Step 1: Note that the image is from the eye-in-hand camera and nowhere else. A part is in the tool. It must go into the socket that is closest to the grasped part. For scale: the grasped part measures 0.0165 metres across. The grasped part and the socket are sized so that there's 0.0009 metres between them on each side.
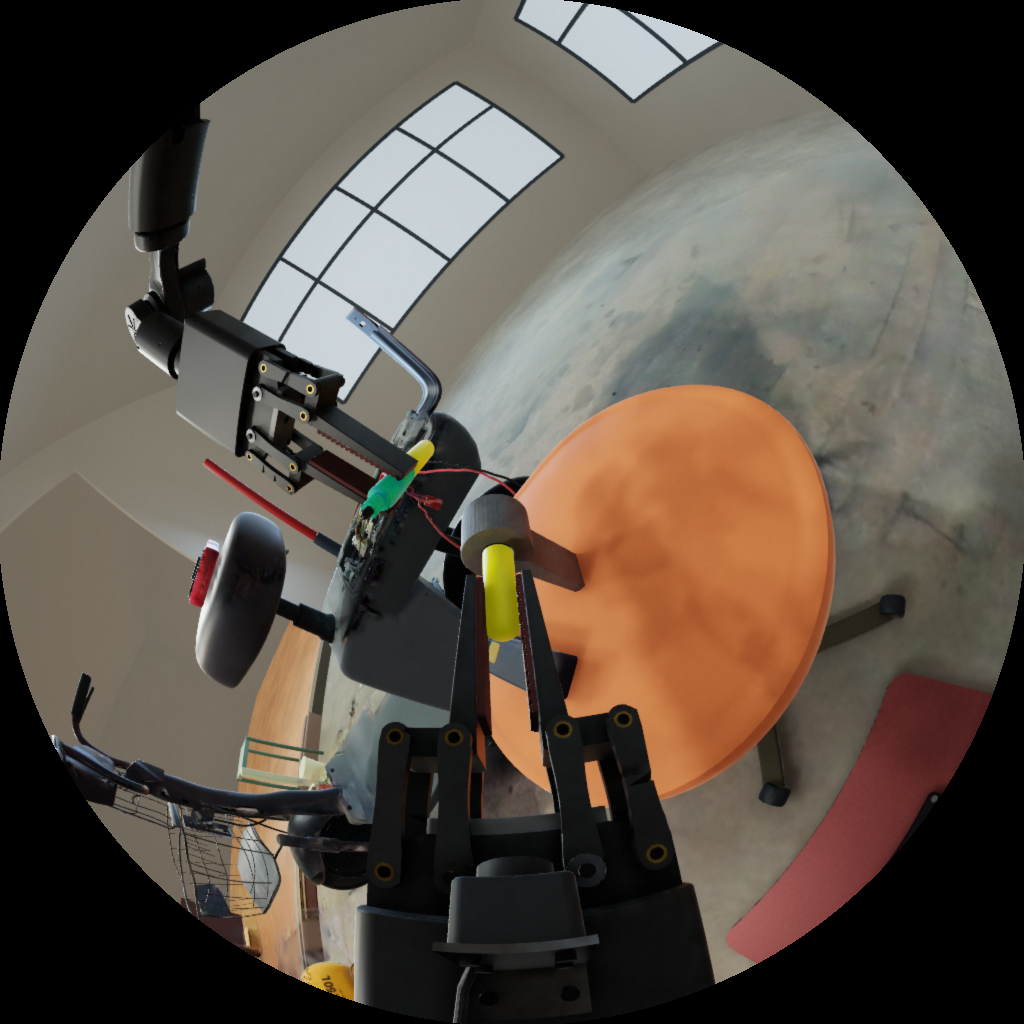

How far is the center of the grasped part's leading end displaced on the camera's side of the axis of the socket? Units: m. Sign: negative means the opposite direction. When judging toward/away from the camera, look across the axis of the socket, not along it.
0.005

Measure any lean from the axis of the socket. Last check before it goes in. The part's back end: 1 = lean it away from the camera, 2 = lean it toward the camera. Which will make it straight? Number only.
2

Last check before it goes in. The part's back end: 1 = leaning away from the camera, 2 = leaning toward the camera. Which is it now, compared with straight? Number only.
1

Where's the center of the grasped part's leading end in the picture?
[497, 553]

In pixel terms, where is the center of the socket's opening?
[497, 554]

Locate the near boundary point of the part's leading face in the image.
[496, 543]

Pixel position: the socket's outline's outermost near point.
[496, 542]

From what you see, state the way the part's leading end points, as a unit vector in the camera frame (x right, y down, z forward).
[-0.08, -0.70, 0.71]

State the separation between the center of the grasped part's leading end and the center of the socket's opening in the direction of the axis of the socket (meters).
0.004 m

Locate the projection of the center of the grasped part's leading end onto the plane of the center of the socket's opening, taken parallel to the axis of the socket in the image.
[497, 548]
